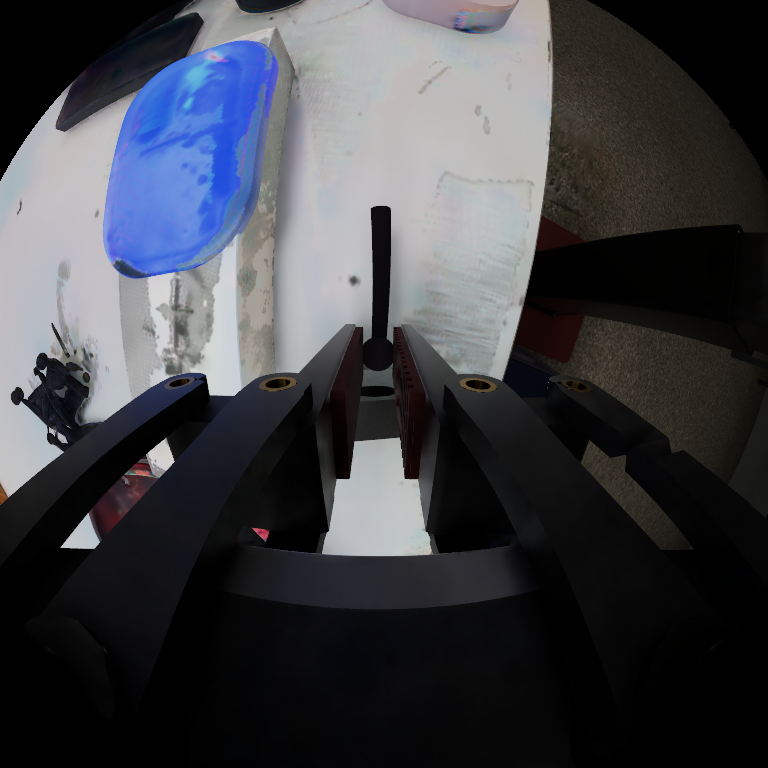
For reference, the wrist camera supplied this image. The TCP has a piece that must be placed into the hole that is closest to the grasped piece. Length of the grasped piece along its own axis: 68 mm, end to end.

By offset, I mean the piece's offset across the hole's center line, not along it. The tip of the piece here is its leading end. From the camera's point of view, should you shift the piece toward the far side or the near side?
The far side

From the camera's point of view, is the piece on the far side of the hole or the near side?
The near side

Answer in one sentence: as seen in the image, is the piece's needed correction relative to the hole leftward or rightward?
Its needed correction is leftward.

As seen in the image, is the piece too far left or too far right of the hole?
Too far right

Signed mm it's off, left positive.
-1 mm
